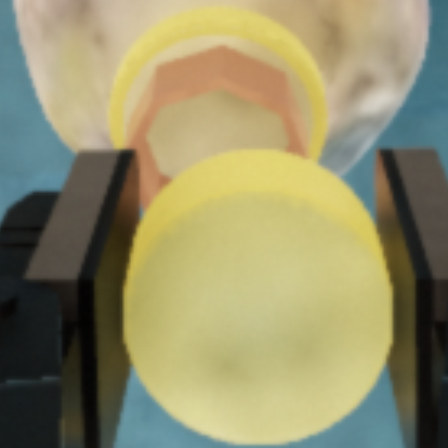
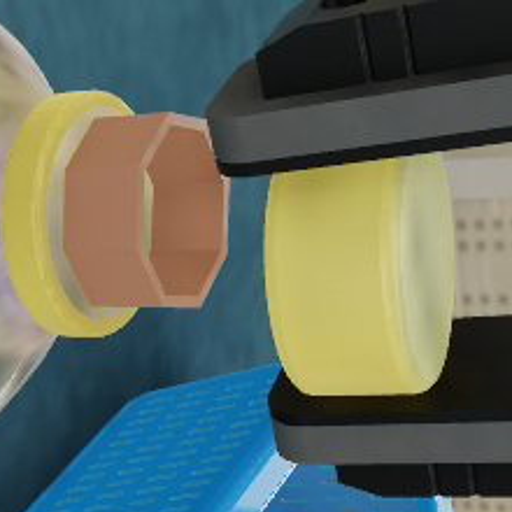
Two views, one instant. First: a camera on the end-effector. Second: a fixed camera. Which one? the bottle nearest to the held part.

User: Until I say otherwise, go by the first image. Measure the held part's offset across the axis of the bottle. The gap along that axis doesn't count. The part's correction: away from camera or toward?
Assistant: Toward the camera.
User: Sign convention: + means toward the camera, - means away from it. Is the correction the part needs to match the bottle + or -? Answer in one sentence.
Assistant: The correction is +.
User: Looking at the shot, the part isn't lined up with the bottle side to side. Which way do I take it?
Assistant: Left
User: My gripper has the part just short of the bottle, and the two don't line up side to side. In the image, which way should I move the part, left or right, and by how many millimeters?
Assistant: Left, 5.0 mm
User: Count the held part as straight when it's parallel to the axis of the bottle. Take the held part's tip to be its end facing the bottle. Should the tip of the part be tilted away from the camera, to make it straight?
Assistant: No
